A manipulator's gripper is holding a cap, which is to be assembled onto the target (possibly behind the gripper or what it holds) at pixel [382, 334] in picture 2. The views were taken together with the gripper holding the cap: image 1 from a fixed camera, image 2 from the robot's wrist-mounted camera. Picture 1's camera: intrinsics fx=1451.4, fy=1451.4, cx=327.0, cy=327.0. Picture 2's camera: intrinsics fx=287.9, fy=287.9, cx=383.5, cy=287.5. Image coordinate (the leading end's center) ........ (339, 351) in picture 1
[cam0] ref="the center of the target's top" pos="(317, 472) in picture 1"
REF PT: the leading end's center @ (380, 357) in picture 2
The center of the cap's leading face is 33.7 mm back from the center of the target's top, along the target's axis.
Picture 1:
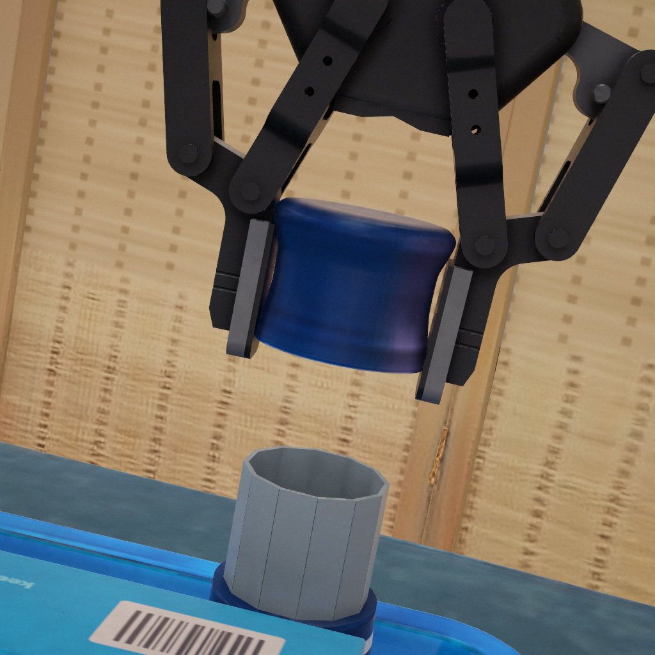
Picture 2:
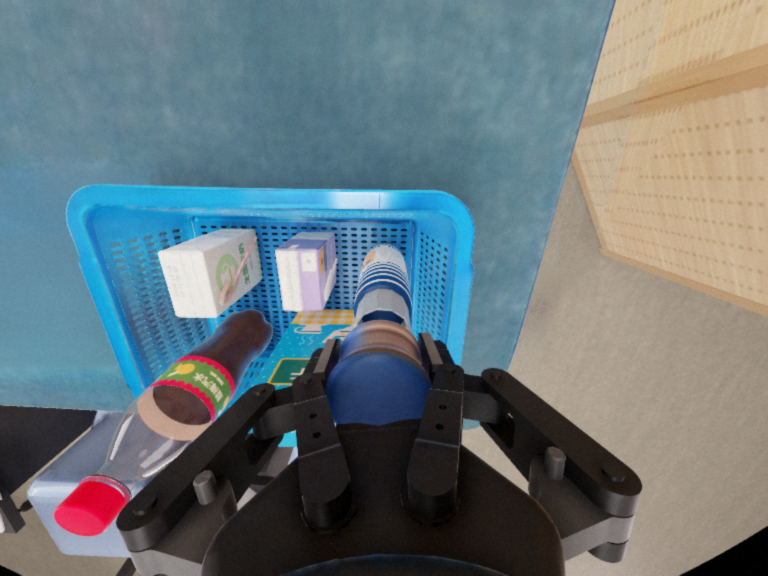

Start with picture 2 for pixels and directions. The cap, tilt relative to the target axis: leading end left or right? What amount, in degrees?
0°
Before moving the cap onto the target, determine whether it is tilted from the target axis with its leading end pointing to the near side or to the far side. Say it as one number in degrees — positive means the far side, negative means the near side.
5
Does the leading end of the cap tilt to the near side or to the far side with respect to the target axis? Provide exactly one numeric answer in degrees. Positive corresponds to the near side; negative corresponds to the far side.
-5
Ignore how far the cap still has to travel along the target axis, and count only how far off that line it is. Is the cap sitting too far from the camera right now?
No
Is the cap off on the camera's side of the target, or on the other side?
the camera's side
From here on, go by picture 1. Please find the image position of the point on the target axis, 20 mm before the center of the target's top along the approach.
(330, 403)
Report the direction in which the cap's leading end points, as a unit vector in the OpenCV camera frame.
[-0.19, 0.97, 0.15]
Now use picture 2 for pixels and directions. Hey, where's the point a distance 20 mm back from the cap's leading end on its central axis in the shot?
(379, 378)
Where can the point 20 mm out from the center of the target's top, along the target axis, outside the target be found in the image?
(381, 350)
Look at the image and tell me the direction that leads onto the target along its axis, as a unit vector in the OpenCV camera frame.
[0.01, -0.37, 0.93]
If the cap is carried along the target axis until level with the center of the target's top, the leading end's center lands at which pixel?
(381, 328)
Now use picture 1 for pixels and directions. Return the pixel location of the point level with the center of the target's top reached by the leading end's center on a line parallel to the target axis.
(318, 466)
